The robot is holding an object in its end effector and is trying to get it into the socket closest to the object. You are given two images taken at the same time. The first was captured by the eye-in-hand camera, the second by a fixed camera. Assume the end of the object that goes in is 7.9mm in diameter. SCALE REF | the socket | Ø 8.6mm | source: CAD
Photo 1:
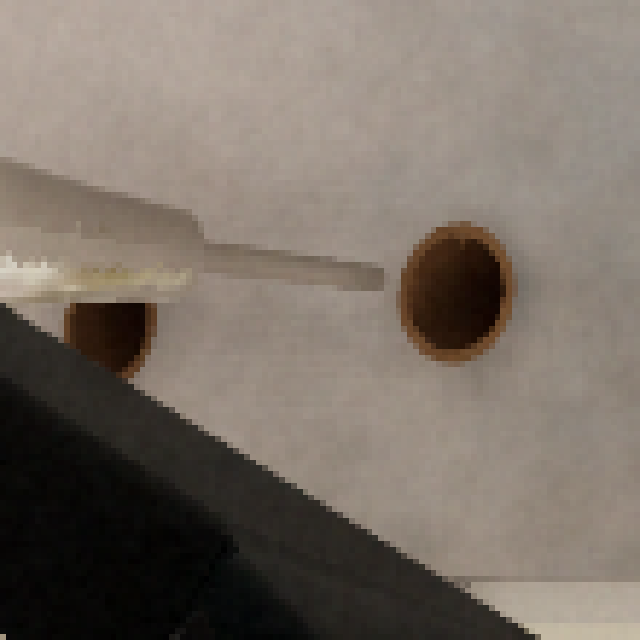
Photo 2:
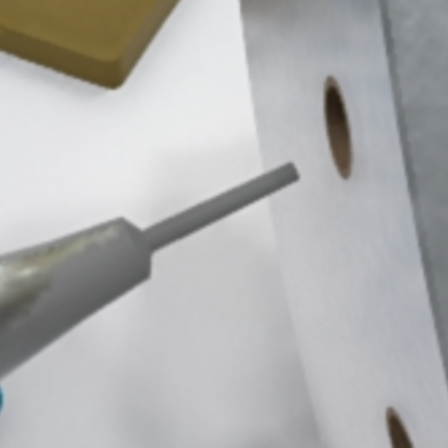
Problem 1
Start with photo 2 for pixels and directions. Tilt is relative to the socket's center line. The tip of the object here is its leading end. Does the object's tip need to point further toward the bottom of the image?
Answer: Yes
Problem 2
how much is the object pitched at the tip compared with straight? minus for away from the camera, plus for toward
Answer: -2°
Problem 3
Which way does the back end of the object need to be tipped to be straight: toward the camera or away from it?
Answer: The back end needs to be tipped away from the camera.
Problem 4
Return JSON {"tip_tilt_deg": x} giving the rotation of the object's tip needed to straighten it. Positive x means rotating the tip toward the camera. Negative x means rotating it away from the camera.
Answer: {"tip_tilt_deg": 2}
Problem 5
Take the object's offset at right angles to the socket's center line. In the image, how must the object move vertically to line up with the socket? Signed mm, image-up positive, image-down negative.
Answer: +3.5 mm
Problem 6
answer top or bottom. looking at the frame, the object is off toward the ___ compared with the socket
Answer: bottom
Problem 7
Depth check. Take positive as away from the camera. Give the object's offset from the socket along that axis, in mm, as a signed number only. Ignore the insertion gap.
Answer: +0.7
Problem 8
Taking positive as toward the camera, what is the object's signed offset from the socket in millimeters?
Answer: -0.7 mm
